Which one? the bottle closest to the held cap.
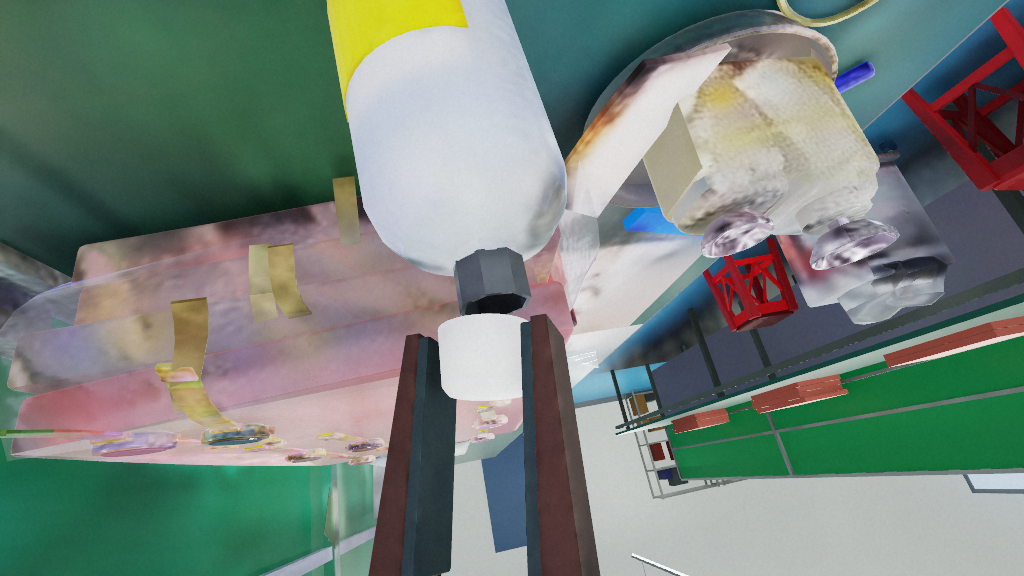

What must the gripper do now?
Swing the held cap's rear end 8° to the right, pivoting on its leading end. Move the held cap 4.3 mm to the right and 4.9 mm further from the camera. Then guide it straight on.
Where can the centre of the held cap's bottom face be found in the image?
(485, 329)
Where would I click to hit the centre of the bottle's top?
(495, 306)
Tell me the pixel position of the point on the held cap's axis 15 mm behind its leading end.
(486, 379)
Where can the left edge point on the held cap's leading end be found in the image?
(438, 332)
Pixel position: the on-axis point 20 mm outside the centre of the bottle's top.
(506, 367)
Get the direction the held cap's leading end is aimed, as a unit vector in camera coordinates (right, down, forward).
[-0.05, -0.92, 0.39]
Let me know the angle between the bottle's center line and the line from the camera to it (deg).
70°
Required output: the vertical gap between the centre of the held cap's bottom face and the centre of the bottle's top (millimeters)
8.5 mm
